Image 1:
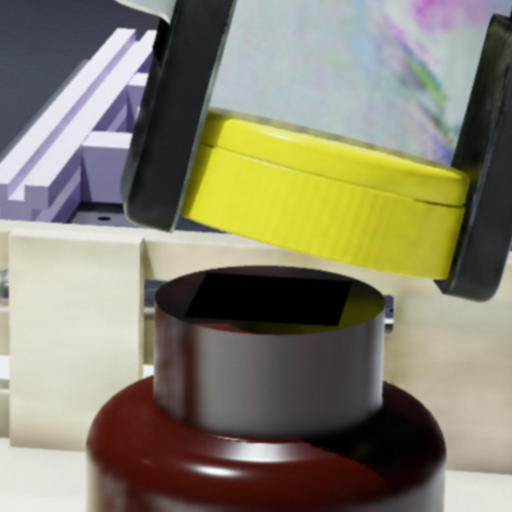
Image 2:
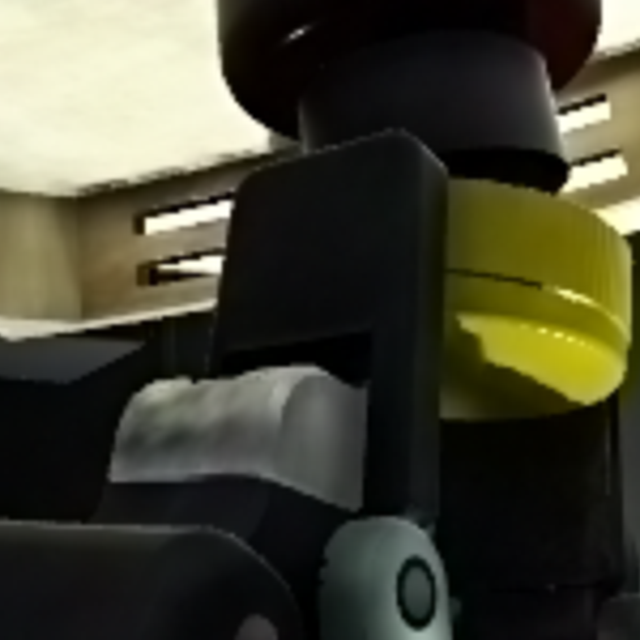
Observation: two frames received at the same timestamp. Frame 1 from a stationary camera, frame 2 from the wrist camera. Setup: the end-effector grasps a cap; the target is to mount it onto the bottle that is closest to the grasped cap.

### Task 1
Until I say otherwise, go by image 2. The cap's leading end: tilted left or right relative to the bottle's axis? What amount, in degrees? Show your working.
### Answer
Leading end at (455, 257)
10 mm back along its center line: (447, 338)
If it were straight, that would be at (470, 340)
The difference has a component of 22.7 px left
At about 9.12 px/mm, that's 22.7 / 9.12 = 2.5 mm
Its tail end leans asin(2.5 / 10) = 14° that way, so its leading end points right
Final answer: 14 degrees right
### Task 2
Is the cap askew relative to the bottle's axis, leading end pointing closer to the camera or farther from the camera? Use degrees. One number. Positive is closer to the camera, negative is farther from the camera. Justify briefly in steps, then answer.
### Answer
If it were straight, the cap would be seen about 74° from end-on
It's seen about 66° from end-on
Its tail end leans 74 - 66 = 8° closer to the camera, so its leading end points farther from the camera
Final answer: -8
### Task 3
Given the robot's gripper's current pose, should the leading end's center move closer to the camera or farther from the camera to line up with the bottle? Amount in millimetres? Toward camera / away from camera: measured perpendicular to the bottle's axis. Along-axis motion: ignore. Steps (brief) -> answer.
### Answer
Image 2: leading end at (455, 257), bottle at (442, 200)
Image 1: leading end at (307, 241), bottle at (270, 298)
Let g be the gap along the axis, d the offset away from image 2's camera, and s the offset to the right in image 2
s ≈ 0.2 mm
In image 2 it looks 6.8 mm out along the axis: 0.95 g + 0.33 d = 6.8
In image 1 it looks 4.9 mm across the axis (right is positive): -0.94 d - 0.34 s = 4.9
Solving: g = 9.0 mm, d = -5.3 mm
Final answer: 5.3 mm farther
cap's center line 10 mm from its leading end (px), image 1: (325, 171)
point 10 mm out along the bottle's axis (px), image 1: (271, 229)
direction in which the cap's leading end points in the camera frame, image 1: [-0.25, 0.97, 0.07]
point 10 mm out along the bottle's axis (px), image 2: (456, 277)
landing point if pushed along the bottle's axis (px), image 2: (441, 185)
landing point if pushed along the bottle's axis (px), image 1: (305, 303)
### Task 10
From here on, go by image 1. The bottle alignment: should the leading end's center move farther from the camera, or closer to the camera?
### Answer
farther
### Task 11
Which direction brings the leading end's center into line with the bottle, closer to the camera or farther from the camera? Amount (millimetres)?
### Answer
1.9 mm farther
